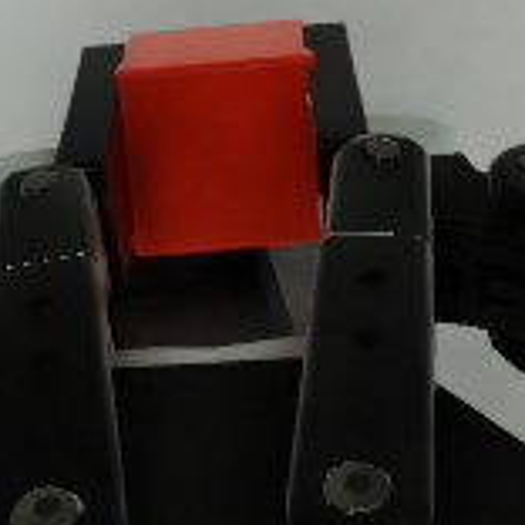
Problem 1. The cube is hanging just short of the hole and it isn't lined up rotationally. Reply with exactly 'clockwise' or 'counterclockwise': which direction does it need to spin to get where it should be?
counterclockwise
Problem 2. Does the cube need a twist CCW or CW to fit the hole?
It needs a 10° twist CCW.
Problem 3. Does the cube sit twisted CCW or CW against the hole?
It sits twisted 10° CW.
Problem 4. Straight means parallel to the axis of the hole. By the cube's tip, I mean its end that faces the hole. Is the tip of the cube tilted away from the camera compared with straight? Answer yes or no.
no
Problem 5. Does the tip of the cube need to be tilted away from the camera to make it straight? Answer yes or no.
yes
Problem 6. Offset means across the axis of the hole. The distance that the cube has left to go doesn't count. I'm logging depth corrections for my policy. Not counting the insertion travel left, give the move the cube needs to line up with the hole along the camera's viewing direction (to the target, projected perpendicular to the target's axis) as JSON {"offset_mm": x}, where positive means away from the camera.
{"offset_mm": 7.6}
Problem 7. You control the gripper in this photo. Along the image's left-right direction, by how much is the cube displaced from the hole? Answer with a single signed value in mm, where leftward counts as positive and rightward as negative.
-11.3 mm
